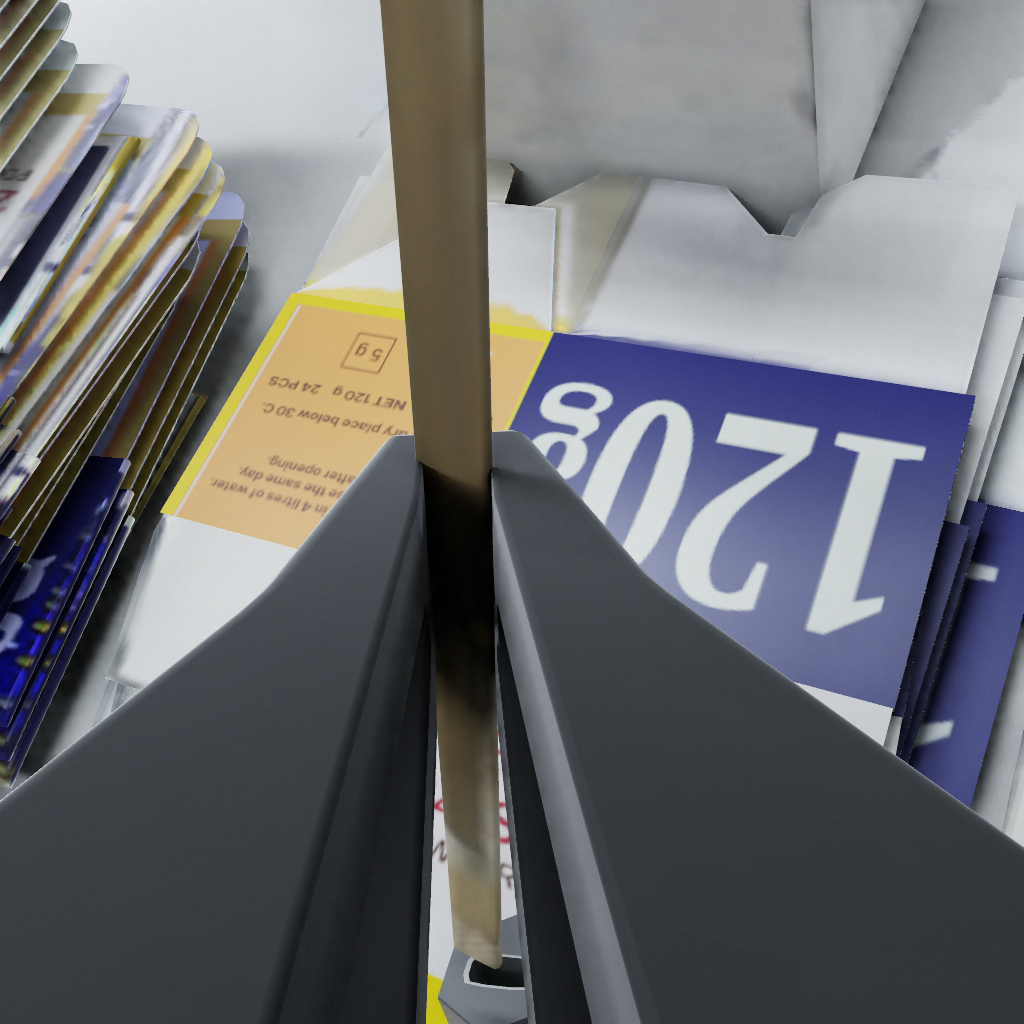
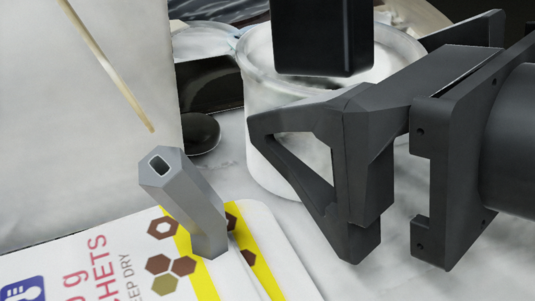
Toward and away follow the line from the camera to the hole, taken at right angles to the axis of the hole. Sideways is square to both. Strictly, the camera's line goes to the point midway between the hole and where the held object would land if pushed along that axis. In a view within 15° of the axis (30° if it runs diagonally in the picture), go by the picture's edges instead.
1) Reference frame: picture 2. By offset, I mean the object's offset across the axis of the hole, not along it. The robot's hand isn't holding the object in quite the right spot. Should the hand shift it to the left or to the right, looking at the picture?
It should shift it to the left.
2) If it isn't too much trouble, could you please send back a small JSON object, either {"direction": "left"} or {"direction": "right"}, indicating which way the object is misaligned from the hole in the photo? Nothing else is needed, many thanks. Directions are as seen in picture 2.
{"direction": "right"}
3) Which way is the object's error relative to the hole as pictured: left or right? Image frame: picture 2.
Right
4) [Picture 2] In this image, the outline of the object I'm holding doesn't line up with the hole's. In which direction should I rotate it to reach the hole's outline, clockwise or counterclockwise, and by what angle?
Counterclockwise, 15°.
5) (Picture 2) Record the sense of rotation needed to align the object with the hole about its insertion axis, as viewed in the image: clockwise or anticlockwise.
anticlockwise
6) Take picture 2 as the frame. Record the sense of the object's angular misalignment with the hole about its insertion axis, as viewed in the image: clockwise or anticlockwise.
clockwise
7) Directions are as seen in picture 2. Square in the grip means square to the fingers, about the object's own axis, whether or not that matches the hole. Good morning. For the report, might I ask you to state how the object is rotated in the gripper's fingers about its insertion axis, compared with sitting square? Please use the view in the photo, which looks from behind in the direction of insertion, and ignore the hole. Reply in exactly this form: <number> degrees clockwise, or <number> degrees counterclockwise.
32 degrees clockwise
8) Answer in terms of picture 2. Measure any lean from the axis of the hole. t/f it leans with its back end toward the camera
false
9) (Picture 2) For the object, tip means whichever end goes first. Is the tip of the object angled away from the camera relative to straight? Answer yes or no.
no
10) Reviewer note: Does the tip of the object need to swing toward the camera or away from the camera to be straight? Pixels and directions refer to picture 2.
The tip needs to swing 14° away from the camera.
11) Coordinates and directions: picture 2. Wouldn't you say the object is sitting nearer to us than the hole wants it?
No
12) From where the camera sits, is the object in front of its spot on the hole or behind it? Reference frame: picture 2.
behind
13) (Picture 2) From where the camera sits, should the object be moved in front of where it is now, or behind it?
in front
